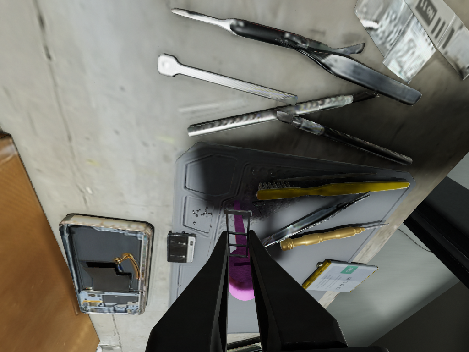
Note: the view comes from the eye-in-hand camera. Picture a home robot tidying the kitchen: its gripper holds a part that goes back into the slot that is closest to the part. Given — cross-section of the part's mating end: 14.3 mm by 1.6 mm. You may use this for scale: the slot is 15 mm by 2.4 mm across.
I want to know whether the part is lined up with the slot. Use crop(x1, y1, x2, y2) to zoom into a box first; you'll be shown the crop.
crop(180, 190, 280, 290)
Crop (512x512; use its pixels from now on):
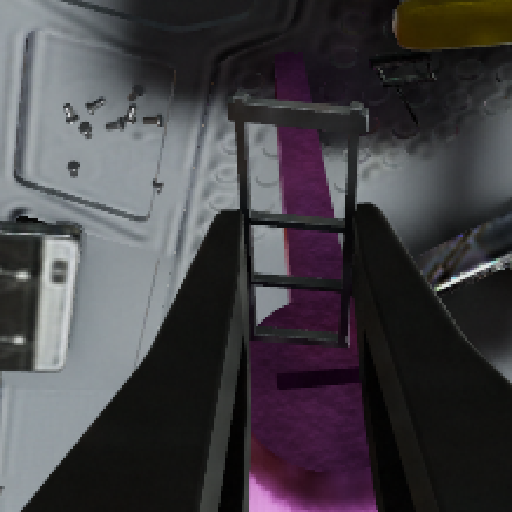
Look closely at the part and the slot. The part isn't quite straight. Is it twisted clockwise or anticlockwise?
clockwise
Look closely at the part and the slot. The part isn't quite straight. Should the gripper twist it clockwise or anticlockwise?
anticlockwise
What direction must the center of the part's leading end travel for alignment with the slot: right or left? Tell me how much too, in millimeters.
Right, 4.7 mm
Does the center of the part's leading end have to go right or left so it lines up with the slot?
Right
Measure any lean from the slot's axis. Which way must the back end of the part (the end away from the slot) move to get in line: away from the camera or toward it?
Toward it
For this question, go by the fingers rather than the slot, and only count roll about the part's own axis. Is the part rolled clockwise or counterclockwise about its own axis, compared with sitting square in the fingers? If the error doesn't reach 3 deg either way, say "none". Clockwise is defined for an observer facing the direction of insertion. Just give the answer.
Clockwise
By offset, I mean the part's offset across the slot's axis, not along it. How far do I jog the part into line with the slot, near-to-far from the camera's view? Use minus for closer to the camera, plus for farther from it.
-3.4 mm
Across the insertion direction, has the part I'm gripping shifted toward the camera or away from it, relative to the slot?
It has shifted away from the camera.
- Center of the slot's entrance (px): (332, 377)
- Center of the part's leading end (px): (297, 343)
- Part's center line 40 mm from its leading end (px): (295, 114)
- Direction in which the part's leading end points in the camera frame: [0.01, 0.87, 0.50]
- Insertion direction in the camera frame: [0.02, 0.82, 0.57]
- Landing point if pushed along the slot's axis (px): (297, 354)
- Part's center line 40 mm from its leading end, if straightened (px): (292, 135)
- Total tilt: 5 deg
